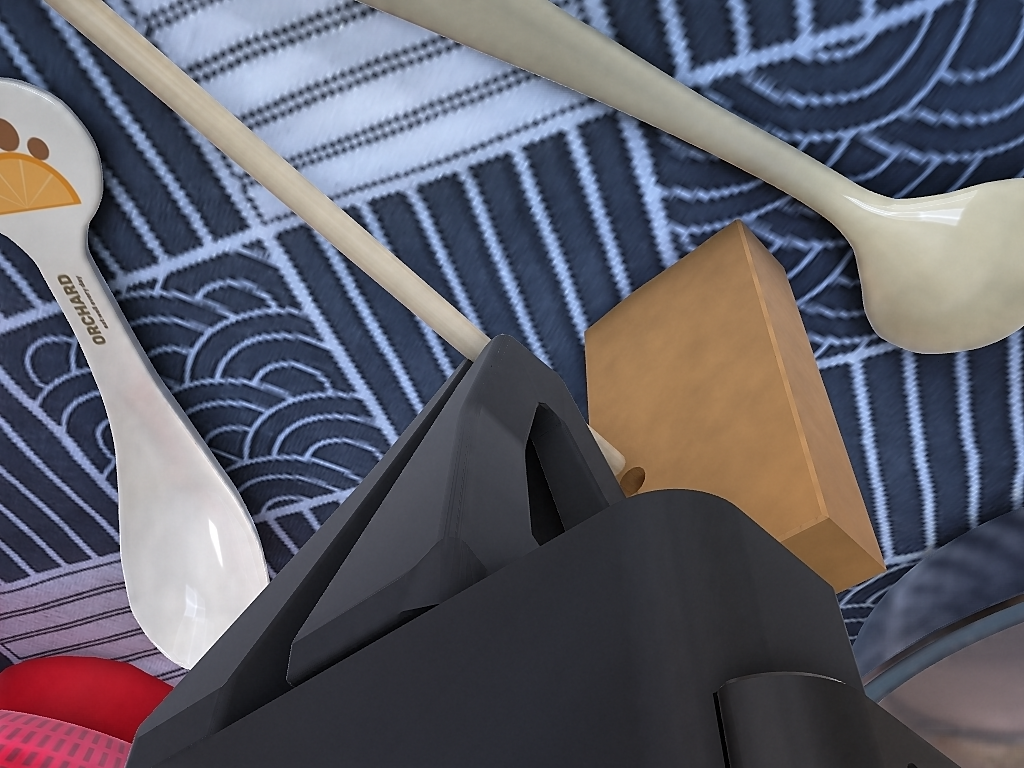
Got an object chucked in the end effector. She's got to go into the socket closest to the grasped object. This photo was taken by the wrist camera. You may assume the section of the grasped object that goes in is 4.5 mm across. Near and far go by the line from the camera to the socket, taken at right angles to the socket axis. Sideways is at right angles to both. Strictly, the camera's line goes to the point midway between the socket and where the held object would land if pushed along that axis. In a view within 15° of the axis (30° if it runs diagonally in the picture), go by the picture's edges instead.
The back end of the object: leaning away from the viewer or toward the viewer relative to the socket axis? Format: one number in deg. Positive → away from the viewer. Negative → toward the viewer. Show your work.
Leading end at (617, 467)
50 mm back along its center line: (401, 282)
If it were straight, that would be at (400, 292)
The difference has a component of 5.6 px away from the viewer
At about 2.21 px/mm, that's 5.6 / 2.21 = 2.5 mm
Its back end leans asin(2.5 / 50) = 3° that way, so its leading end points toward the viewer
Final answer: 3
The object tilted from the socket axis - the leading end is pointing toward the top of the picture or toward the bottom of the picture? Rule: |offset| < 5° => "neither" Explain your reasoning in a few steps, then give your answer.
Leading end at (617, 467)
50 mm back along its center line: (401, 282)
If it were straight, that would be at (400, 292)
The difference has a component of 8.5 px toward the top of the picture
At about 6.75 px/mm, that's 8.5 / 6.75 = 1.3 mm
Its back end leans asin(1.3 / 50) = 1° that way, so its leading end points toward the bottom of the picture
Final answer: neither
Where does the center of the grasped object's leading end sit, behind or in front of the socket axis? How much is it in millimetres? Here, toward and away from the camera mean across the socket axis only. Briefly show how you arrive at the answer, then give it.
Leading end at (617, 467), socket at (631, 481)
Gap along the axis ≈ 4.0 mm
Pushed straight in, it lands at (632, 479)
Its miss has a component of 0.4 px away from the viewer
Scale that way ≈ 3.51 px/mm
Offset = 0.4 / 3.51 = 0.1 mm
Final answer: Behind, 0.1 mm
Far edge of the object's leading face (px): (612, 463)
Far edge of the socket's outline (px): (623, 475)
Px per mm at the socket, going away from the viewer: 3.5
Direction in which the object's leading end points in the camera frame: [0.69, 0.59, 0.42]
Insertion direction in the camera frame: [0.69, 0.56, 0.46]
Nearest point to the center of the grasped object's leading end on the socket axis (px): (616, 469)
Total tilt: 3°
